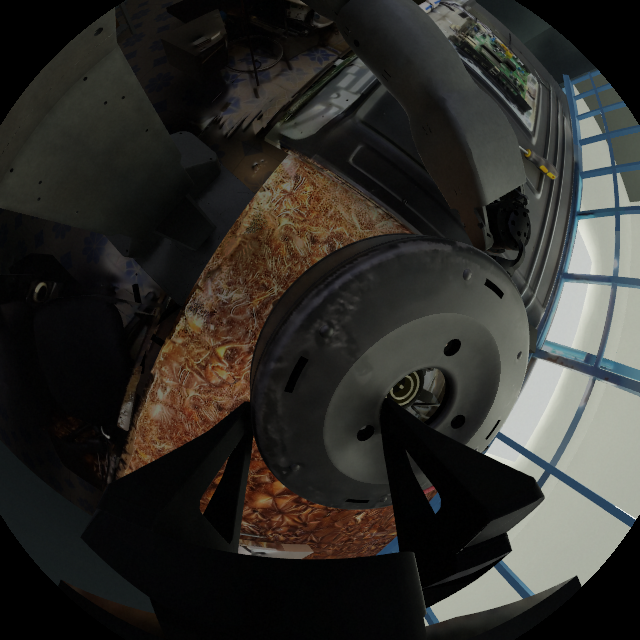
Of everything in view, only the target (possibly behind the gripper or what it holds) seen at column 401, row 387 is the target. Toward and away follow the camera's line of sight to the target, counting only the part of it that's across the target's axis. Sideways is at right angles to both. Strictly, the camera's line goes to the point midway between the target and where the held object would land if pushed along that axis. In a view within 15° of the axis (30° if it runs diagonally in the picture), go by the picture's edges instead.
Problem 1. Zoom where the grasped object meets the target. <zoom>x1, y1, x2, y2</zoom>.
<zoom>160, 110, 530, 480</zoom>
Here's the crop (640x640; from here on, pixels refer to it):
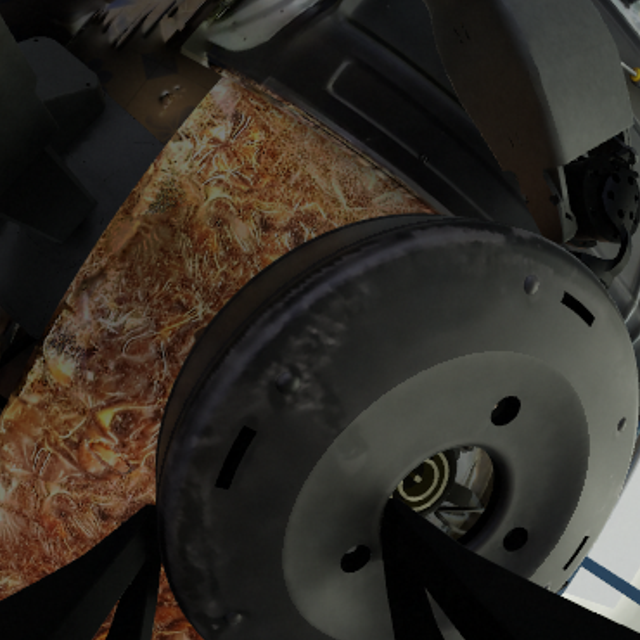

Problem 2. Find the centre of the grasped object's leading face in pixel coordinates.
[412, 472]

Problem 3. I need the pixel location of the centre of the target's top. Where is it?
[418, 479]

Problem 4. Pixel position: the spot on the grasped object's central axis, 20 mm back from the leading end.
[442, 507]

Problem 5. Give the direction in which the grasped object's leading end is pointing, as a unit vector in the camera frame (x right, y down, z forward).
[-0.17, -0.28, 0.95]

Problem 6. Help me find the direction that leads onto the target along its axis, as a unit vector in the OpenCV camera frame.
[-0.21, -0.14, 0.97]

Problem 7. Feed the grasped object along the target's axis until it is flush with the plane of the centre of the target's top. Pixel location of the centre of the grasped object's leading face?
[393, 458]

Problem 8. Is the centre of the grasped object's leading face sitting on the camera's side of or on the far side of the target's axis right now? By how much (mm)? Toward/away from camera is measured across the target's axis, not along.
14.2 mm to the camera's side

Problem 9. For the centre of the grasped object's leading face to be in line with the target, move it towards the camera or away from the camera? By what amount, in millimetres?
14.2 mm away

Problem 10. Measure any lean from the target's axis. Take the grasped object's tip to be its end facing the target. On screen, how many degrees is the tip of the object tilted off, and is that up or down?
7.6°, up

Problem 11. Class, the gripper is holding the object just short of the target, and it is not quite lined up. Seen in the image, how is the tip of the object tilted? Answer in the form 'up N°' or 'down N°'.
up 7.6°
